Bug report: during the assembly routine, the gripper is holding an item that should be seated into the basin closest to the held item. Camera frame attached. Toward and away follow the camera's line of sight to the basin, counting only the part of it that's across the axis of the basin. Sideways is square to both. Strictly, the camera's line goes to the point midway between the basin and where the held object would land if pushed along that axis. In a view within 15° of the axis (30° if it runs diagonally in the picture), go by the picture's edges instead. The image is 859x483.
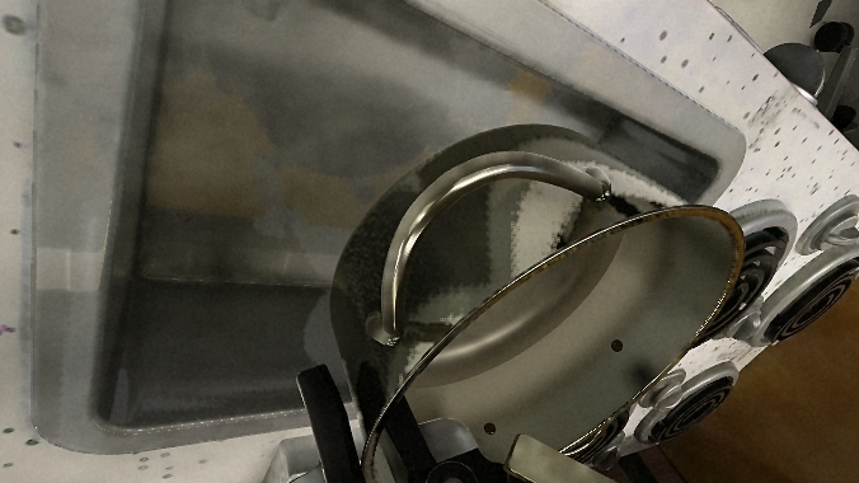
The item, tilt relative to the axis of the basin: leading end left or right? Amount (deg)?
1.0° left
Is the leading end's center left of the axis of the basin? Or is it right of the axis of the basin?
Right
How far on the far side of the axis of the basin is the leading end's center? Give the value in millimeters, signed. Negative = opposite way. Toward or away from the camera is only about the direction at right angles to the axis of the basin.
-9.5
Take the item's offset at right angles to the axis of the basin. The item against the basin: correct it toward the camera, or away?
away
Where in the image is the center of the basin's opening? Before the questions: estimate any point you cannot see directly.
(472, 275)
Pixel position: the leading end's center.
(478, 256)
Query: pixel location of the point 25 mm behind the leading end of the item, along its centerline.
(511, 301)
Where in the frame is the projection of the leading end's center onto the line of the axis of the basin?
(473, 277)
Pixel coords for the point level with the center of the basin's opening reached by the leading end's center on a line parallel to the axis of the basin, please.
(476, 254)
